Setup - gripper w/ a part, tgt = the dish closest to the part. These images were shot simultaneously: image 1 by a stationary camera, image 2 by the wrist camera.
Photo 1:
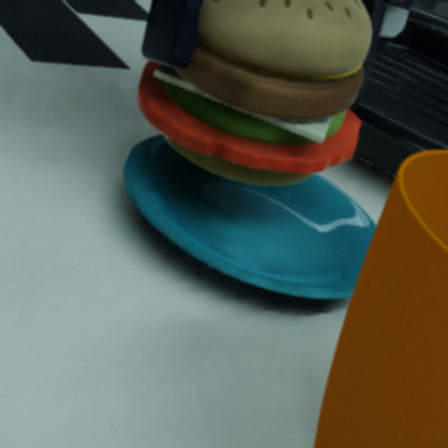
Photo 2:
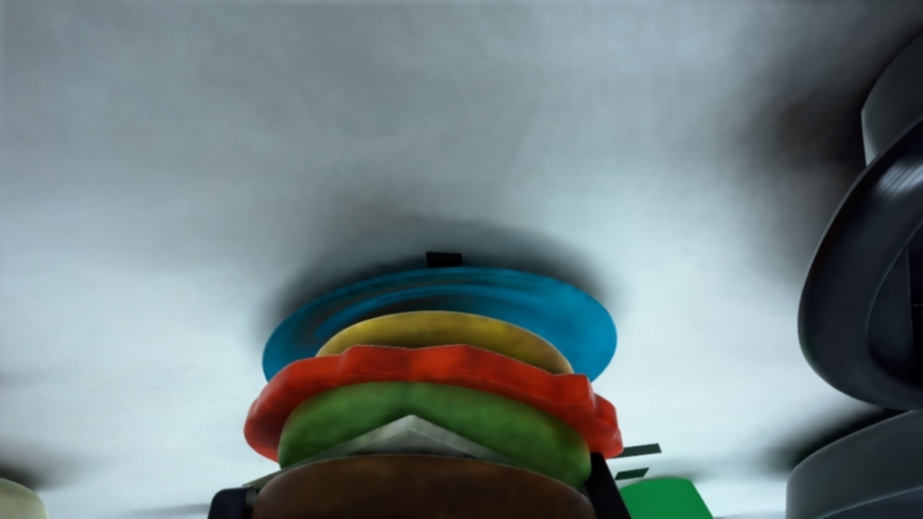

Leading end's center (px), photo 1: (238, 143)
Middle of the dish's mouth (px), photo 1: (259, 205)
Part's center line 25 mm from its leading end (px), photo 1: (257, 80)
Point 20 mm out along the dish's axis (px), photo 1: (281, 156)
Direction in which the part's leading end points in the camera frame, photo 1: [-0.23, 0.80, 0.56]
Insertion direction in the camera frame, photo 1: [-0.33, 0.79, 0.51]
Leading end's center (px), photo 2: (443, 372)
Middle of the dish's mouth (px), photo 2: (443, 372)
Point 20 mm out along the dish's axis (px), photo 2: (448, 442)
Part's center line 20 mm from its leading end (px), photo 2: (438, 457)
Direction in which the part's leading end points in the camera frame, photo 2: [0.03, -0.79, 0.61]
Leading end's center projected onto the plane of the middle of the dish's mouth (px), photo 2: (440, 332)
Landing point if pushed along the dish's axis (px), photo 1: (228, 169)
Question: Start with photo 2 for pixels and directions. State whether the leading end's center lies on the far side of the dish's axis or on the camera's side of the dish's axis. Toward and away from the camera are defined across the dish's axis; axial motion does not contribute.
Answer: Camera's side
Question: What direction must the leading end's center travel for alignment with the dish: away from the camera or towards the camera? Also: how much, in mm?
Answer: 23 mm away
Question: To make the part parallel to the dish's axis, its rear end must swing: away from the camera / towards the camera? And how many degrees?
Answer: 1° away
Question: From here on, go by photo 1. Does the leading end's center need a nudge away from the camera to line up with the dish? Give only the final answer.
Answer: No
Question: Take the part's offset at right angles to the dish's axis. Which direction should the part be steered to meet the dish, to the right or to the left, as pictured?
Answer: It should be steered to the right.
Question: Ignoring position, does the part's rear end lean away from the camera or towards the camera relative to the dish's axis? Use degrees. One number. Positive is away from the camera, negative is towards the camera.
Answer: -4
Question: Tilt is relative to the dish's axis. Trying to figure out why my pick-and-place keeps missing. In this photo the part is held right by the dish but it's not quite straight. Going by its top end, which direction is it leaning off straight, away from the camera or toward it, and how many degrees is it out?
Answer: Toward the camera, 4°
